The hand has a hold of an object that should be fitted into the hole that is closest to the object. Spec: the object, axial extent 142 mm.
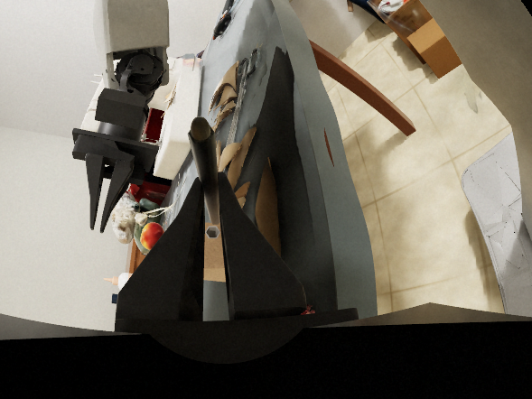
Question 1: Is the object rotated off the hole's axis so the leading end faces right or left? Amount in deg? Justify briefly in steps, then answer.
Leading end at (215, 220)
50 mm back along its center line: (212, 203)
If it were straight, that would be at (217, 182)
The difference has a component of 3.7 px left
At about 1.55 px/mm, that's 3.7 / 1.55 = 2.4 mm
Its tail end leans asin(2.4 / 50) = 3° that way, so its leading end points right
Final answer: 3 deg right
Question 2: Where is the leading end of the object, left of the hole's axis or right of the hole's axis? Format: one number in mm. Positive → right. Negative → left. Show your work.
Leading end at (215, 220), hole at (212, 232)
Gap along the axis ≈ 28.8 mm
Pushed straight in, it lands at (214, 235)
Its miss has a component of 2.3 px right
Scale that way ≈ 1.08 px/mm
Offset = 2.3 / 1.08 = 2.1 mm
Final answer: 2.1
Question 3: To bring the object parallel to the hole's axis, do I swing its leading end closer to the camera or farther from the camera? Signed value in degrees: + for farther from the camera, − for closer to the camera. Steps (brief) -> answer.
If it were straight, the object would be seen about 30° from end-on
It's seen about 12° from end-on
Its tail end leans 30 - 12 = 18° closer to the camera, so its leading end points farther from the camera
Final answer: -18
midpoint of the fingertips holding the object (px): (210, 182)
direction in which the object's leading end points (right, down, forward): [0.02, 0.21, 0.98]
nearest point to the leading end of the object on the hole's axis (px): (213, 216)
